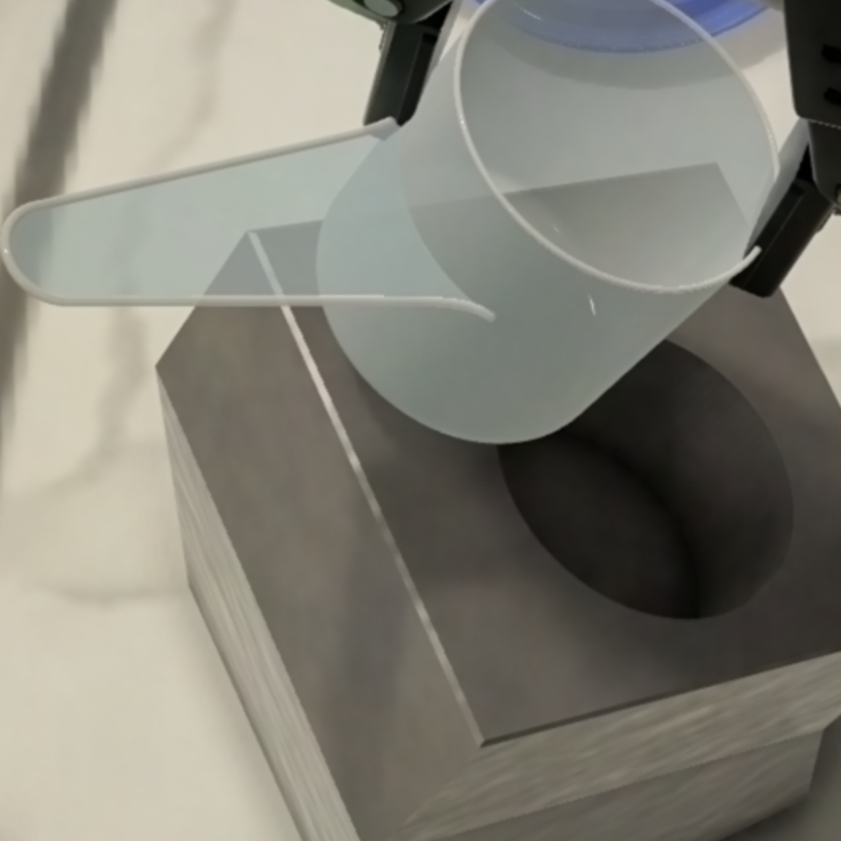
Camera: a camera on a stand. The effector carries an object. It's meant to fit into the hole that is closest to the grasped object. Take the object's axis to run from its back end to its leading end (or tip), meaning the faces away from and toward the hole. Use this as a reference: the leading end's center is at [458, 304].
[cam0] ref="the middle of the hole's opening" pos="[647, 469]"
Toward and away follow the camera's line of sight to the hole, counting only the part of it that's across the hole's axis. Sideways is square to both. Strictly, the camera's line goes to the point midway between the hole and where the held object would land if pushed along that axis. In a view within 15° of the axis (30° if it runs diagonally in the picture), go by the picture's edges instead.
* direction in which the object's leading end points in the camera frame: [-0.46, 0.44, 0.77]
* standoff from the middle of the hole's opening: 8 mm
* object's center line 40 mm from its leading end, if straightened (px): [587, 143]

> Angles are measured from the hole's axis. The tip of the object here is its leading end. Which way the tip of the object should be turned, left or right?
It should be turned to the right.
